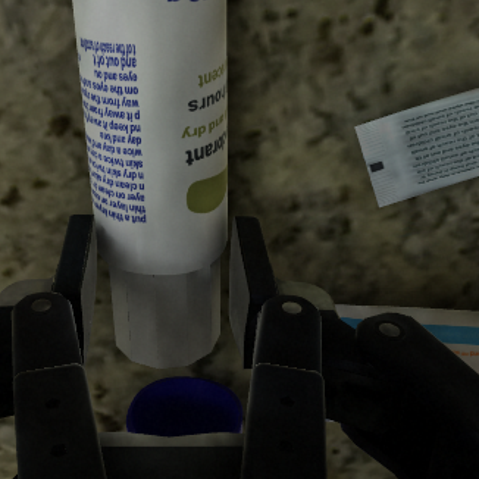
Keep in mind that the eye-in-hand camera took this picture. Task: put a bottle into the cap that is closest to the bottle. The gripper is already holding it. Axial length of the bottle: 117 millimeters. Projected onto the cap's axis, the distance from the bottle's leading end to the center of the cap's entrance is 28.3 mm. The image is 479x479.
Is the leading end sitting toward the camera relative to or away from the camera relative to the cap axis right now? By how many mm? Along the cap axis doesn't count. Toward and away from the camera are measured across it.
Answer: away, 3 mm
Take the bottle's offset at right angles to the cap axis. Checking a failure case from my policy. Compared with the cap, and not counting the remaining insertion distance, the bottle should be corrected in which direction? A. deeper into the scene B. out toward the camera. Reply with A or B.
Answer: B
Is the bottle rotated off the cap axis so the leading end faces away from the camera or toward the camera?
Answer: away
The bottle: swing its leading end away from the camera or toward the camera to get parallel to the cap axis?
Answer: toward
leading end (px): (166, 330)
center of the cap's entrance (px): (184, 412)
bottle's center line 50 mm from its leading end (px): (159, 186)
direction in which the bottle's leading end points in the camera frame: [0.04, 0.90, 0.44]
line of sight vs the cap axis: 50°
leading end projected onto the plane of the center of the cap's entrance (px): (169, 406)
